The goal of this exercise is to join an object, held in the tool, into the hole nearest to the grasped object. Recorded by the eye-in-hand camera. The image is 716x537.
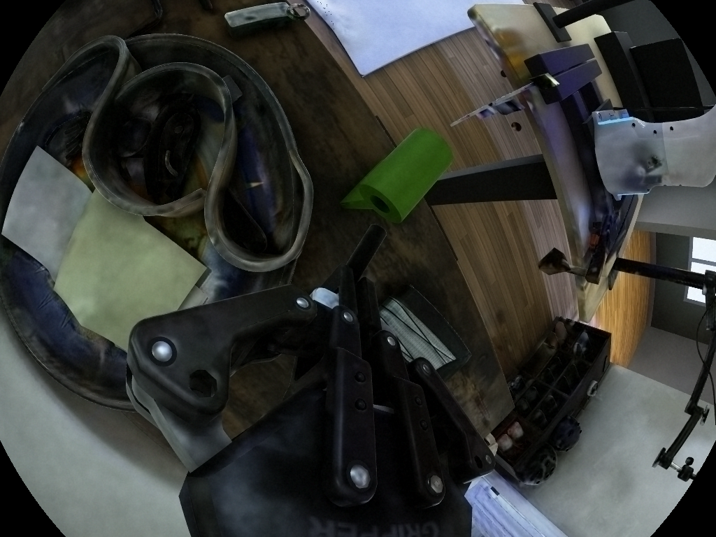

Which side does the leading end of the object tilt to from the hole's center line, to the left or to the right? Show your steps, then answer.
Leading end at (379, 227)
20 mm back along its center line: (360, 259)
If it were straight, that would be at (355, 255)
The difference has a component of 6.0 px to the right
At about 1.9 px/mm, that's 6.0 / 1.9 = 3.2 mm
Its tail end leans asin(3.2 / 20) = 9° that way, so its leading end points to the left
Answer: Left
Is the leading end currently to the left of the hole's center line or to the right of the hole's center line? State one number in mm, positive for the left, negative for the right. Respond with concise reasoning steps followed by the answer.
Leading end at (379, 227), hole at (379, 204)
Gap along the axis ≈ 11.2 mm
Pushed straight in, it lands at (392, 213)
Its miss has a component of 15.7 px to the right
Scale that way ≈ 1.81 px/mm
Offset = 15.7 / 1.81 = 8.7 mm
Answer: -8.7
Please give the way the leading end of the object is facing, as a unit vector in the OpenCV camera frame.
[0.53, -0.85, 0.07]
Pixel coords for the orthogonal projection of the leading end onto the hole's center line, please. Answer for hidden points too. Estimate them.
(366, 218)
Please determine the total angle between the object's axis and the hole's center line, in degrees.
9°
